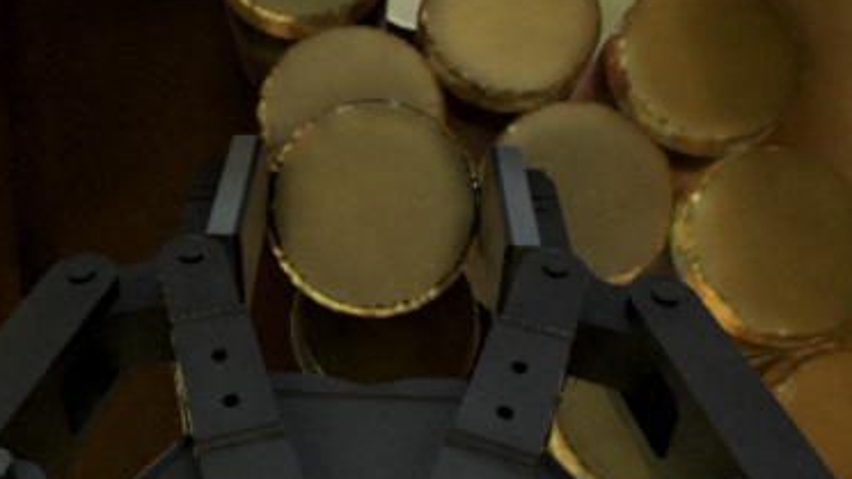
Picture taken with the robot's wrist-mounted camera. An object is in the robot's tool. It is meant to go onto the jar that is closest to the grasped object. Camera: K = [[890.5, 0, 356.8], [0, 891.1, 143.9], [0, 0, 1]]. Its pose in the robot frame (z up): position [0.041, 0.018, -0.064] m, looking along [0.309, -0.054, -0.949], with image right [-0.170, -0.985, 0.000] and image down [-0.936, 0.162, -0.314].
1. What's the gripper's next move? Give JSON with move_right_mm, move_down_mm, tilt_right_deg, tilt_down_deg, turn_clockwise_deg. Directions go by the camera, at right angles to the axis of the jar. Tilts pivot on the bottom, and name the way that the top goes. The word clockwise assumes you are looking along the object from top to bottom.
{"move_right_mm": 3.7, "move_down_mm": 22.4, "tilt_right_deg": 1, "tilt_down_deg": -9, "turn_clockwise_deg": 0}
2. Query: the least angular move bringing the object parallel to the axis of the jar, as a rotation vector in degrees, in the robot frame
[2, 9, 0]
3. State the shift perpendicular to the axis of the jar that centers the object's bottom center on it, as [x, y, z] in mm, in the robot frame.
[-22.7, 0.2, 0.0]
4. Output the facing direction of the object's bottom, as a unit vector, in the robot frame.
[0.15, -0.04, -0.99]
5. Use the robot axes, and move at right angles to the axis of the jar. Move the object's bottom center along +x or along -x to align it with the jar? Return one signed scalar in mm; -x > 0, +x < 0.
+22.7
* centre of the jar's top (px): (387,311)
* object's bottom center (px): (373,208)
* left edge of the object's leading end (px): (266,208)
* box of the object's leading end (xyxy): [266, 103, 479, 316]
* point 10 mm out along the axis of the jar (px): (389,305)
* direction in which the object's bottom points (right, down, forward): [0.01, 0.16, 0.99]
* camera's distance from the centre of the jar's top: 22.3 cm
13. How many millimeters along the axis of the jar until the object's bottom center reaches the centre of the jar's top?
Unclear when looking along the axis: roughly 1 to 24 mm. A side view would help.
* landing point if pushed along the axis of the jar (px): (372,222)
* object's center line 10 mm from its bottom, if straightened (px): (374,197)
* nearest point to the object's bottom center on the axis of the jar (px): (389,302)
